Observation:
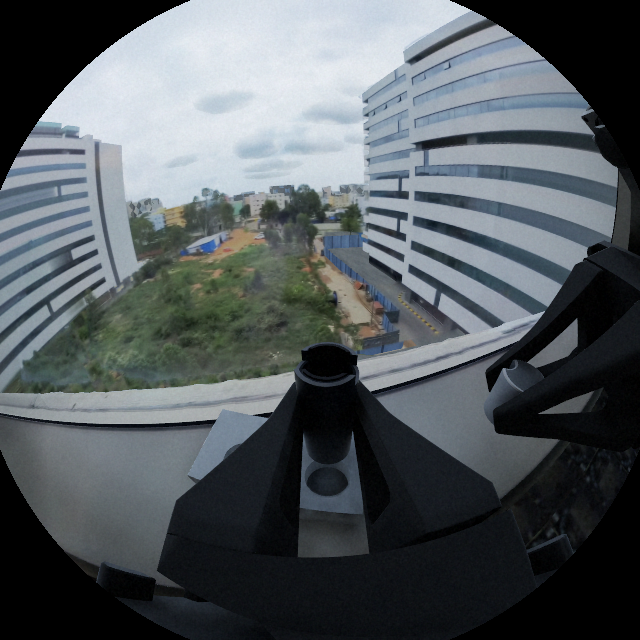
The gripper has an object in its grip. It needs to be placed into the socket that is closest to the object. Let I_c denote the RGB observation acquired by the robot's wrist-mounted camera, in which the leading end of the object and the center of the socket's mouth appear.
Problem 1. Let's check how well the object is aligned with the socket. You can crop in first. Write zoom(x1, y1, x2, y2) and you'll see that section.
zoom(180, 300, 420, 540)
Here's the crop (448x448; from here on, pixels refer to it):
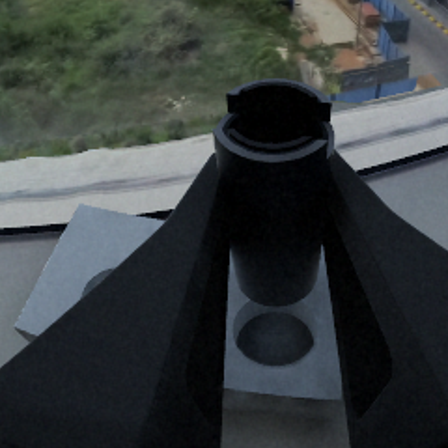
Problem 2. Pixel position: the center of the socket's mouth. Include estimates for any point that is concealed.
[275, 328]
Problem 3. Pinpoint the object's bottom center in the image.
[276, 271]
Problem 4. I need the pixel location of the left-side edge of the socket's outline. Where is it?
[232, 327]
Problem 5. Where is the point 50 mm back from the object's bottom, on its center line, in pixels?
[274, 154]
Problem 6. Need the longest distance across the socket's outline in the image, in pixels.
85 px
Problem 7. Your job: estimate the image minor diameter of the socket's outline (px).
73 px
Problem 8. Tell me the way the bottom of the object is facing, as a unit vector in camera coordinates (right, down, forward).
[0.03, 0.85, 0.52]
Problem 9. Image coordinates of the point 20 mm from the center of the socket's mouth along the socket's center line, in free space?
[275, 300]
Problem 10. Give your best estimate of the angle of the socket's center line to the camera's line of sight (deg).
22.2 deg
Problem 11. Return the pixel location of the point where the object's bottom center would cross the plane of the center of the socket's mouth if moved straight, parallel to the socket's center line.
[276, 292]
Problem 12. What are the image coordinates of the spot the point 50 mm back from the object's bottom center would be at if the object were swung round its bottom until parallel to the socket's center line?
[276, 151]
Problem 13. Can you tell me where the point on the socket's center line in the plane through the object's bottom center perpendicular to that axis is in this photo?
[275, 310]
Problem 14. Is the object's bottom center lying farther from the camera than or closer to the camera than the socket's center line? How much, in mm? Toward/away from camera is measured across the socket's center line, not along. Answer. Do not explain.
Farther, 13 mm
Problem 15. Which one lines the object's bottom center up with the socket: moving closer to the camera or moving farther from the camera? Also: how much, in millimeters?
Closer, 13 mm
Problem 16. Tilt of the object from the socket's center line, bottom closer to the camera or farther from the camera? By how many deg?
Farther, 1.1 deg
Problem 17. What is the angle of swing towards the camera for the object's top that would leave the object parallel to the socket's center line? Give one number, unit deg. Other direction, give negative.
-1.1
